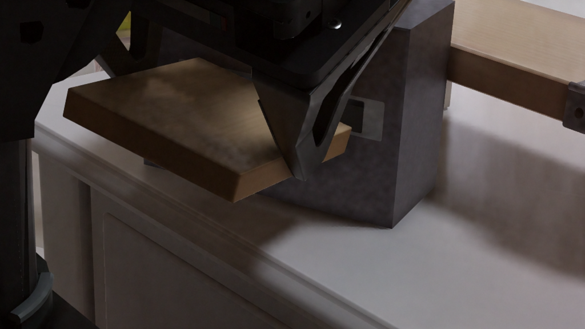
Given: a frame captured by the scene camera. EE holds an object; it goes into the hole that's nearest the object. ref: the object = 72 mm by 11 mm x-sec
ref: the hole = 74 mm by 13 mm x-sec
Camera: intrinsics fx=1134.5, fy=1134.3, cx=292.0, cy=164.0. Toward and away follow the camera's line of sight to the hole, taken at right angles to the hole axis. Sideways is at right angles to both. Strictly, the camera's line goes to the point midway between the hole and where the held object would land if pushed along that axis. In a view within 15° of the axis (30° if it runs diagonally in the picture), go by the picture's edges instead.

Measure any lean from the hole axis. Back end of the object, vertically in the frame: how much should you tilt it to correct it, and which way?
7.0°, down
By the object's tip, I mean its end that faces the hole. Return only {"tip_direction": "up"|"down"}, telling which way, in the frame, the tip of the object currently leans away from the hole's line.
{"tip_direction": "down"}
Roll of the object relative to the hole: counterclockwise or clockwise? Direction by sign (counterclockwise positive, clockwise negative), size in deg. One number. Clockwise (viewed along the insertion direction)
-10.6
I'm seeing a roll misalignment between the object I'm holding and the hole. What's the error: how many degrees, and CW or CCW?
10.6° CW
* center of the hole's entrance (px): (276, 98)
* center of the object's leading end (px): (269, 103)
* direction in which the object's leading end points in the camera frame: [0.49, -0.21, 0.85]
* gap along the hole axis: 4.7 mm
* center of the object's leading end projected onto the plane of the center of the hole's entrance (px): (275, 100)
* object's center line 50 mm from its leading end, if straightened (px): (203, 144)
